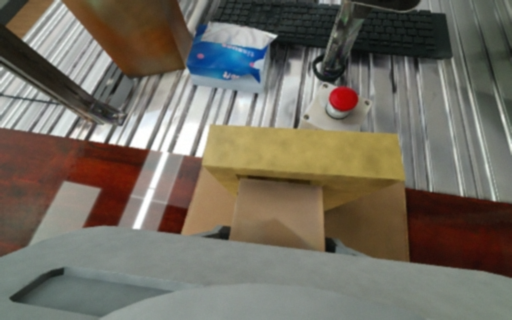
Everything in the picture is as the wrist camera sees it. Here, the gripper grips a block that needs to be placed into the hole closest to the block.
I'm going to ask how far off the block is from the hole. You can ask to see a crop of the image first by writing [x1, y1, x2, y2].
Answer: [180, 120, 370, 310]
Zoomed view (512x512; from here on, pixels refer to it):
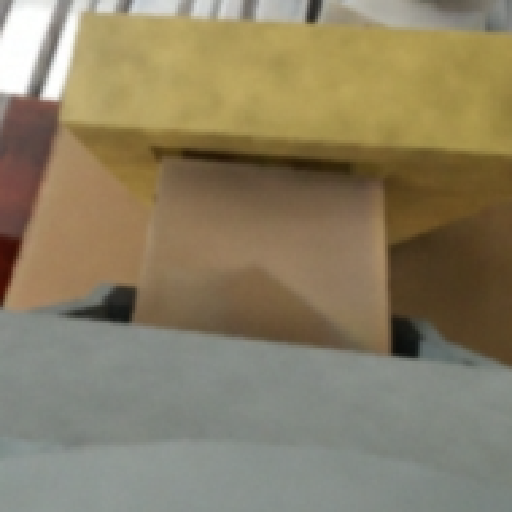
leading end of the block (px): (265, 201)
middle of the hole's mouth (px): (265, 182)
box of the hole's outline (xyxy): [148, 145, 398, 209]
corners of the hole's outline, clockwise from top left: (148, 145), (398, 165), (349, 209), (177, 194)
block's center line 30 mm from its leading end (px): (257, 302)
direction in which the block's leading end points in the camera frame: [0.13, -0.87, 0.47]
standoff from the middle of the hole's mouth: 4.7 mm
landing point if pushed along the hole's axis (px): (266, 186)
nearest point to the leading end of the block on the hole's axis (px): (264, 198)
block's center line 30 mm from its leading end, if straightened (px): (259, 303)

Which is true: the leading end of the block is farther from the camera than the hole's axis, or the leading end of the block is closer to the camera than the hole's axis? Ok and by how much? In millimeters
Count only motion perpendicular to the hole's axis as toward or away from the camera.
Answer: Unclear from this view: somewhere between 7.0 mm closer and 9.0 mm farther. A closer look or another angle would help.

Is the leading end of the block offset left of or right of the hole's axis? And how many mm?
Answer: right, 0.3 mm

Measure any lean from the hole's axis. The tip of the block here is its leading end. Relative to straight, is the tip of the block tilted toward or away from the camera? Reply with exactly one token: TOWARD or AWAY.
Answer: AWAY

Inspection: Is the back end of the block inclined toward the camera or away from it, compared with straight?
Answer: The back end is inclined 8.0° toward the camera.

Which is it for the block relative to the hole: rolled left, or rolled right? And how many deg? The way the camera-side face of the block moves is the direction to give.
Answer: 0.0°
